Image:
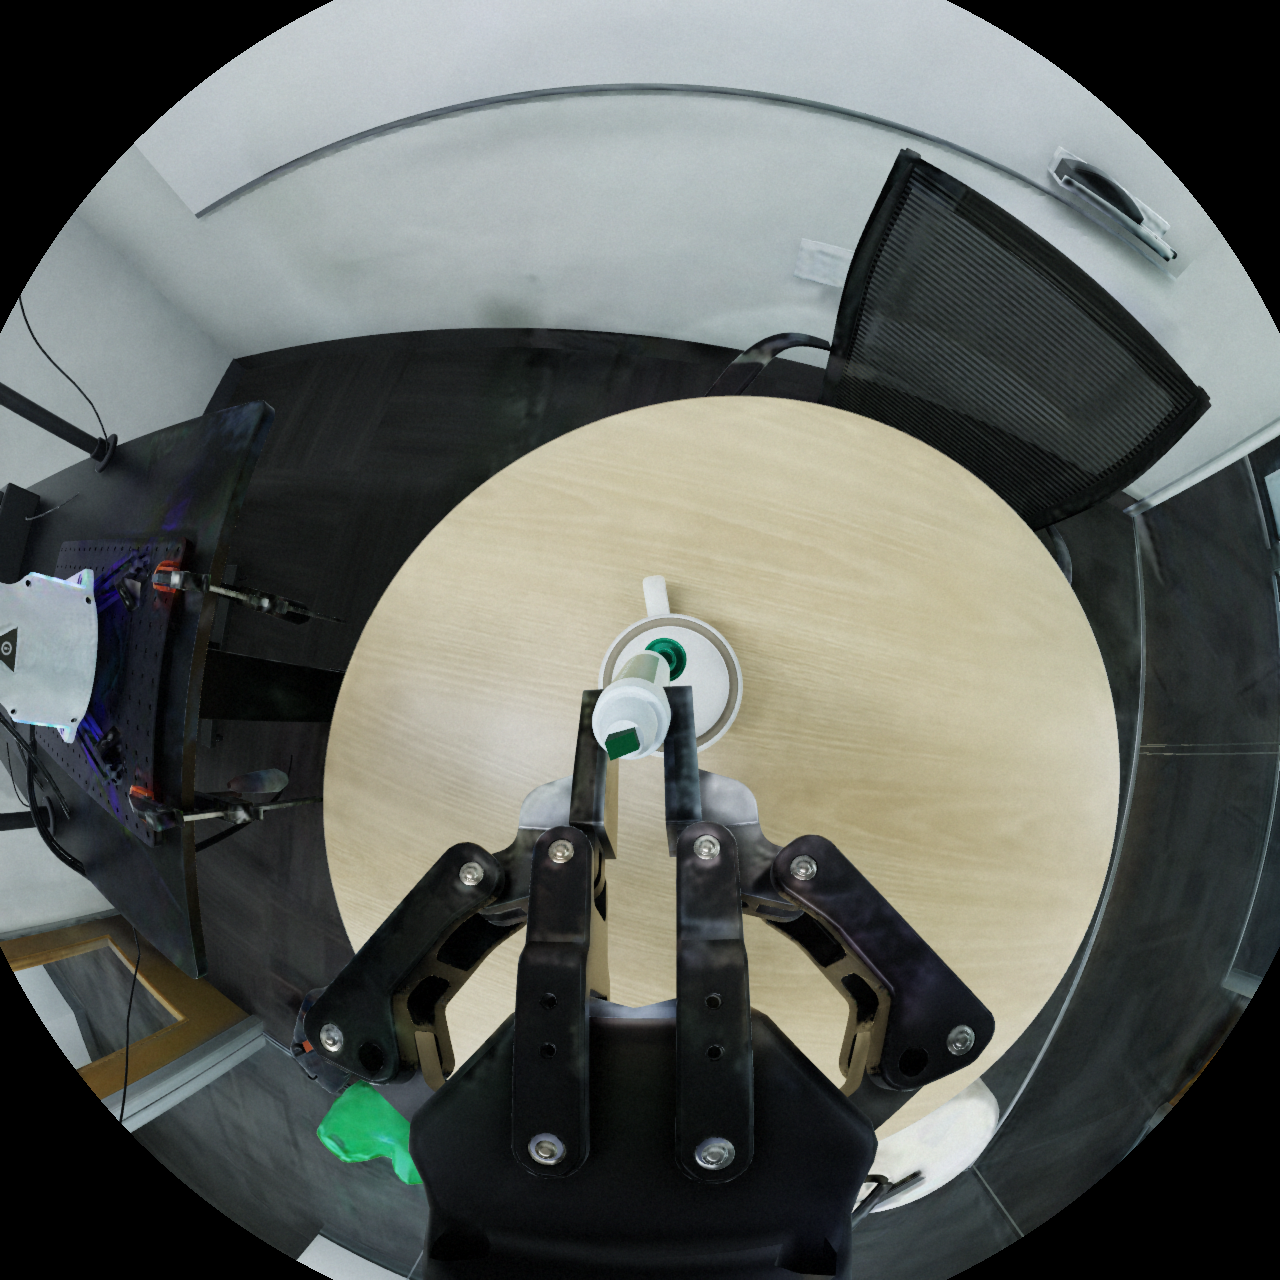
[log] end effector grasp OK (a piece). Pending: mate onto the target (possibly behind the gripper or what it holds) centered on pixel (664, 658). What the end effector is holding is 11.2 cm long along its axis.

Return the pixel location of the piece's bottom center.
(647, 673)
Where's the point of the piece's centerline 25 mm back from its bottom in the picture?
(644, 681)
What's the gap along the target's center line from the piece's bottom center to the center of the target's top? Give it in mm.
Unclear when looking along the axis: roughly 0 to 15 mm. A look from the side would settle it.
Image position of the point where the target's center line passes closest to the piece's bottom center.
(664, 657)
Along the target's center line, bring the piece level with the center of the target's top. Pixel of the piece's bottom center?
(647, 673)
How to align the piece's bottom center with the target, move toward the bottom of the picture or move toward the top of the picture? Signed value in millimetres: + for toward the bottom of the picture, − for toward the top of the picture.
-6.3
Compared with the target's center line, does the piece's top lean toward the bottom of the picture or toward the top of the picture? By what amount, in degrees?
11.7° down
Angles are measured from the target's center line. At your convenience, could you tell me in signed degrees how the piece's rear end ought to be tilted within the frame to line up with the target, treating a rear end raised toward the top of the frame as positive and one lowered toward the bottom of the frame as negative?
+11.7°
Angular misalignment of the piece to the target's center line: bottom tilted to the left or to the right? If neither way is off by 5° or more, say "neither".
neither
